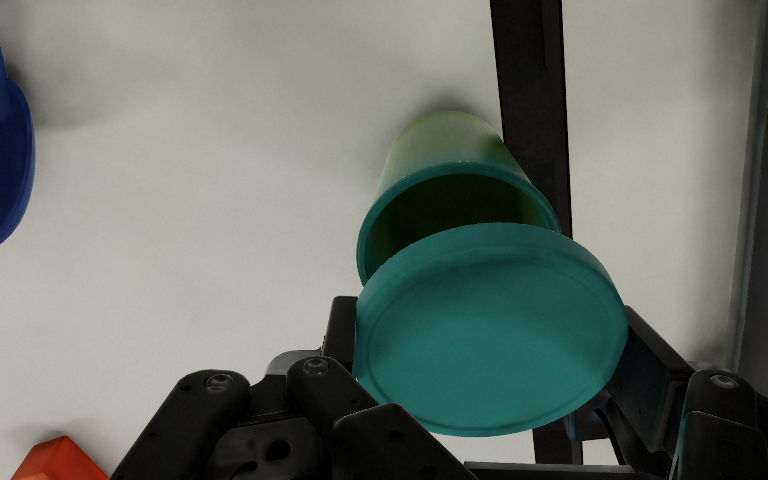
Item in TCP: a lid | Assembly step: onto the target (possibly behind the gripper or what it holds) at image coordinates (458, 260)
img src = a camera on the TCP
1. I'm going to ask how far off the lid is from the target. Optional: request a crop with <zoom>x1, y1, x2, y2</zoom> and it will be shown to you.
<zoom>180, 30, 630, 480</zoom>
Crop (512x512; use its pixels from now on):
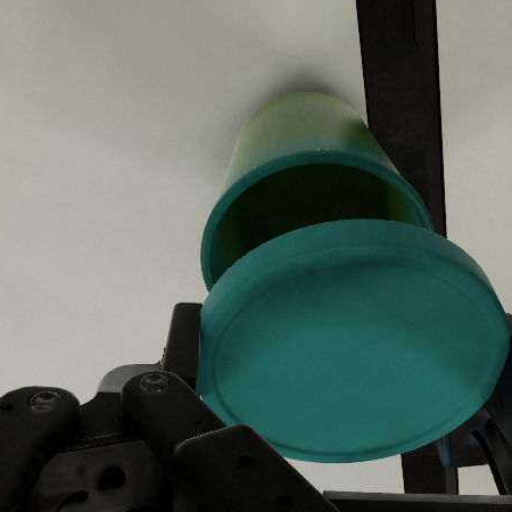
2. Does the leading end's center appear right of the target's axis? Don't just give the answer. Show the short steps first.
Leading end at [344, 340], target at [317, 262]
Gap along the axis ≈ 32.2 mm
Pushed straight on, it lands at [332, 268]
Its miss has a component of 14.0 px right
Scale that way ≈ 3.55 px/mm
Offset = 14.0 / 3.55 = 3.9 mm
Final answer: Yes
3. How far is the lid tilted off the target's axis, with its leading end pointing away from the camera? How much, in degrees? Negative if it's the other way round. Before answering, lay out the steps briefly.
If it were straight, the lid would be seen about 40° from end-on
It's seen about 46° from end-on
Its tail end leans 46 - 40 = 6° away from the camera, so its leading end points towards the camera
Final answer: -6
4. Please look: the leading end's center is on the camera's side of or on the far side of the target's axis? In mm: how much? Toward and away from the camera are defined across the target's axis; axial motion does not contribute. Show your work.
Leading end at [344, 340], target at [317, 262]
Gap along the axis ≈ 32.2 mm
Pushed straight on, it lands at [332, 268]
Its miss has a component of 7.5 px away from the camera
Scale that way ≈ 2.95 px/mm
Offset = 7.5 / 2.95 = 2.5 mm
Final answer: 2.5 mm to the far side
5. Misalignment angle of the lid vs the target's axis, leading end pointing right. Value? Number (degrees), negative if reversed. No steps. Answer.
-1
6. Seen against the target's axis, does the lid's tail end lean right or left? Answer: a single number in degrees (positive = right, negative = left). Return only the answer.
1
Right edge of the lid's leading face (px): [497, 318]
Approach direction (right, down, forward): [0.04, -0.51, 0.86]
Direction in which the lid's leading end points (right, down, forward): [0.00, -0.60, 0.80]
